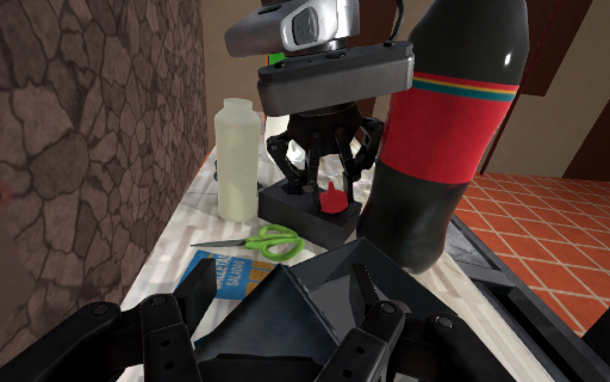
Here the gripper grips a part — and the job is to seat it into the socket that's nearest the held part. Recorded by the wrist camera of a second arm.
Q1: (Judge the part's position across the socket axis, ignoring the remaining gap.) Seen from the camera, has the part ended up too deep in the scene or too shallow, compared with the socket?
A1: Too shallow

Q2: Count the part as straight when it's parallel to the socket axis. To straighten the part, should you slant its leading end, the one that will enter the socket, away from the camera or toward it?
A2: toward

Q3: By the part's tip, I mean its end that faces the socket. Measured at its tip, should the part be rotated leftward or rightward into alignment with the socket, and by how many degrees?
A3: Leftward, 14.4°

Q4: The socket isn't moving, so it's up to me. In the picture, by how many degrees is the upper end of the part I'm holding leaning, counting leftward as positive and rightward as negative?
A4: 14.4°

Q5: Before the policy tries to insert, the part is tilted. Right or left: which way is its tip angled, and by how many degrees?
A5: Right, 14.4 degrees
